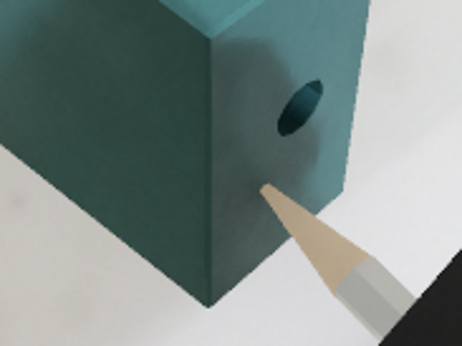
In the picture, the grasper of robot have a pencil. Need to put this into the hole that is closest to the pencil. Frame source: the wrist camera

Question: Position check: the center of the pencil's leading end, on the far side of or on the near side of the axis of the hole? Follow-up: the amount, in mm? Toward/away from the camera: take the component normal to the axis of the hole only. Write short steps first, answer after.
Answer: Leading end at [264, 187], hole at [300, 108]
Gap along the axis ≈ 0.2 mm
Pushed straight in, it lands at [263, 186]
Its miss has a component of 18.6 px to the far side
Scale that way ≈ 3.76 px/mm
Offset = 18.6 / 3.76 = 4.9 mm
Answer: far side, 4.9 mm
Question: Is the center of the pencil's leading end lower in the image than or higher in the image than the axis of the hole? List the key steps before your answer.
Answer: Leading end at [264, 187], hole at [300, 108]
Gap along the axis ≈ 0.2 mm
Pushed straight in, it lands at [263, 186]
Its miss has a component of 84.7 px toward the bottom of the picture
Scale that way ≈ 9.58 px/mm
Offset = 84.7 / 9.58 = 8.8 mm
Answer: lower
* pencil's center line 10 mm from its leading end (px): [328, 251]
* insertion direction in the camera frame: [-0.79, -0.59, 0.17]
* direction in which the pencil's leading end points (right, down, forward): [-0.71, -0.68, 0.17]
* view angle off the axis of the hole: 67°
